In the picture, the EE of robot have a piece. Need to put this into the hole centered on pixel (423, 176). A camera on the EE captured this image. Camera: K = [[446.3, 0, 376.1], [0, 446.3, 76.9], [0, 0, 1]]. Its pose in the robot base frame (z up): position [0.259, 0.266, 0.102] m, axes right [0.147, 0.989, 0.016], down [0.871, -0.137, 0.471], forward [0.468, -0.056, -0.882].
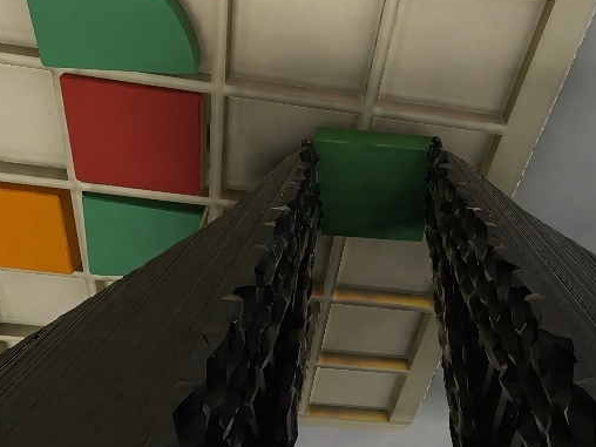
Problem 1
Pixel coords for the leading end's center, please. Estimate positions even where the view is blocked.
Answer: [372, 179]

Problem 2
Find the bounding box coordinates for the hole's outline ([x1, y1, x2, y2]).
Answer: [350, 115, 503, 229]

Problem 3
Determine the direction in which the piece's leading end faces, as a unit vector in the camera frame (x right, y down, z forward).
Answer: [-0.02, -0.47, 0.88]

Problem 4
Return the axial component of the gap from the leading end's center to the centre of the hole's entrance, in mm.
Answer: 0 mm

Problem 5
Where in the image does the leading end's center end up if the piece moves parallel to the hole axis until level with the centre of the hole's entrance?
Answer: [372, 178]

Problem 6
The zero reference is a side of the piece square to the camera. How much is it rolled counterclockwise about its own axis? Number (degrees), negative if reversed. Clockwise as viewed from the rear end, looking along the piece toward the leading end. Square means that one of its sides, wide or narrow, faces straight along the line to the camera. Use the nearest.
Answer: -8

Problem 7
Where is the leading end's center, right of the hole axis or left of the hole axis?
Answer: left

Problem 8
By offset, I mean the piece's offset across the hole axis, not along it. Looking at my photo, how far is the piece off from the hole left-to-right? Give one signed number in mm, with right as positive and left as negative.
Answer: -11 mm

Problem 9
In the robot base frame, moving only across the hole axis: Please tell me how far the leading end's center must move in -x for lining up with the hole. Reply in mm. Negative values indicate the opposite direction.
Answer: -1

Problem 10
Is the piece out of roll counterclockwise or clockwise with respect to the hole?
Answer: counterclockwise

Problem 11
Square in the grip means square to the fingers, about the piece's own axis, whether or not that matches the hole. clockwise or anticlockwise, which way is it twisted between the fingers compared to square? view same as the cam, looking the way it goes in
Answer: clockwise

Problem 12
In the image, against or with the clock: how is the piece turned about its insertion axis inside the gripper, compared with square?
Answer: with the clock

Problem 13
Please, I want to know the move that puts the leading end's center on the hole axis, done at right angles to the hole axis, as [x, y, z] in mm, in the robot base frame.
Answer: [1.4, 11.1, 0.0]

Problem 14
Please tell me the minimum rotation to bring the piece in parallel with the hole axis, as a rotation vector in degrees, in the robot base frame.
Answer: [0, 0, 0]
